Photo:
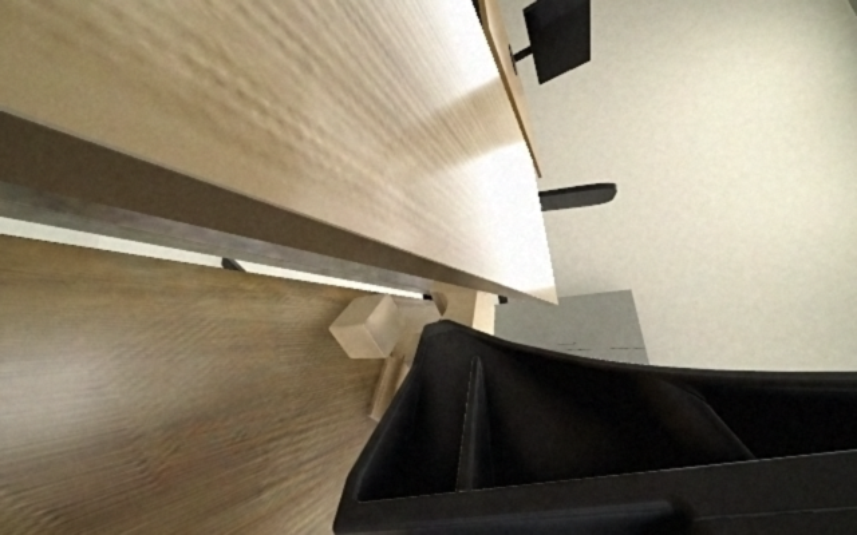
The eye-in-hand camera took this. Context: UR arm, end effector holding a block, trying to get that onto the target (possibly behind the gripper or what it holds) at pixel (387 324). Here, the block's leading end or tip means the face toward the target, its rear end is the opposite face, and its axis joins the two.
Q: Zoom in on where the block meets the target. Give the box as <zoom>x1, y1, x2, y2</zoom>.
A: <zoom>280, 180, 500, 400</zoom>
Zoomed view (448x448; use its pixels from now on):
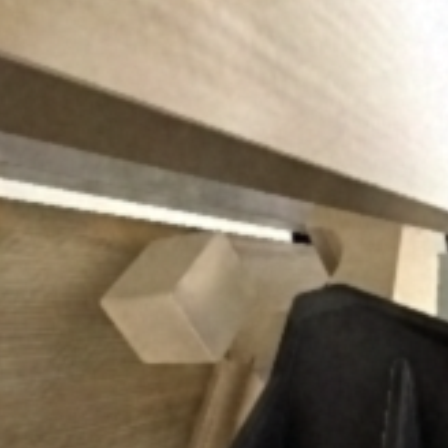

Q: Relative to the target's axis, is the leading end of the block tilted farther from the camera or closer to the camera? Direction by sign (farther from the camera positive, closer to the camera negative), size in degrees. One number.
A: -5

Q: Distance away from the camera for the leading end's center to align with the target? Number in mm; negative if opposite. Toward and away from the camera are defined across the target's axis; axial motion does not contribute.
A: 3.1

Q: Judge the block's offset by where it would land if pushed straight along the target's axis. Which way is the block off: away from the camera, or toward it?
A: toward

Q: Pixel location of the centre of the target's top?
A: (220, 294)

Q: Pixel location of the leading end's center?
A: (310, 309)

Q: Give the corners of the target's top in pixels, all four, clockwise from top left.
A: (221, 225), (260, 293), (218, 368), (169, 295)

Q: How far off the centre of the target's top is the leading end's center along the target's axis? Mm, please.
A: 32.7 mm

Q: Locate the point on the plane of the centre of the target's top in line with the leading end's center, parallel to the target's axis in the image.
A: (214, 316)
